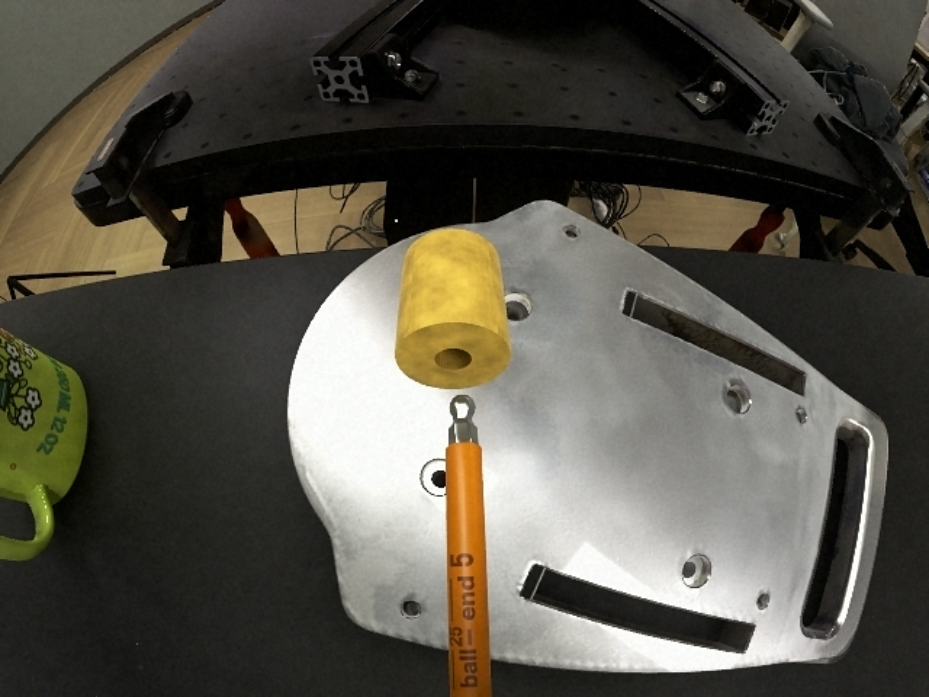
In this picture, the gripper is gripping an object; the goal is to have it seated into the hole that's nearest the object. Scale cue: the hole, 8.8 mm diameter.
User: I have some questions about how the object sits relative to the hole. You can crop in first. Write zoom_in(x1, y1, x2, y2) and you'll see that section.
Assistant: zoom_in(340, 310, 570, 540)
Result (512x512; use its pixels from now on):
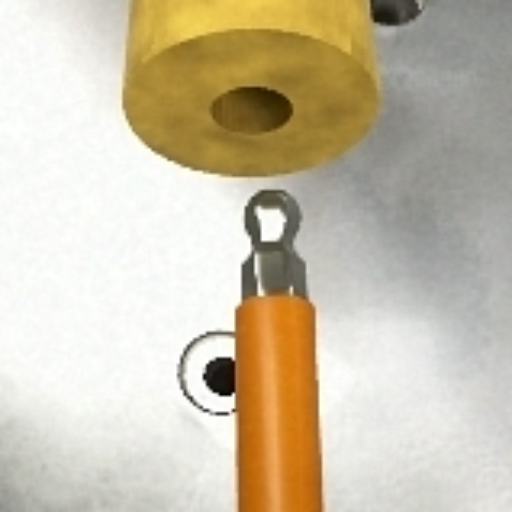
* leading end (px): (271, 196)
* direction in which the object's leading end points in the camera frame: [-0.03, -0.85, 0.53]
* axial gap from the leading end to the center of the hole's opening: 10 mm
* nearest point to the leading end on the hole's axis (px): (253, 194)
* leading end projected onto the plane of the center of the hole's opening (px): (269, 113)
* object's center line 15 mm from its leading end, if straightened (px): (276, 334)

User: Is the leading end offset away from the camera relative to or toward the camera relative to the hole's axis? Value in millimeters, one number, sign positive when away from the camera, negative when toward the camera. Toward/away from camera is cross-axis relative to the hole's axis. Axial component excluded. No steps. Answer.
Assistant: 0

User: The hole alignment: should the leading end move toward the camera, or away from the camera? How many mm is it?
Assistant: 0 mm

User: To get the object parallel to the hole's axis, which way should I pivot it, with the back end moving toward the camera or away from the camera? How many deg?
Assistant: 5° toward
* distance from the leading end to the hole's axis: 2 mm
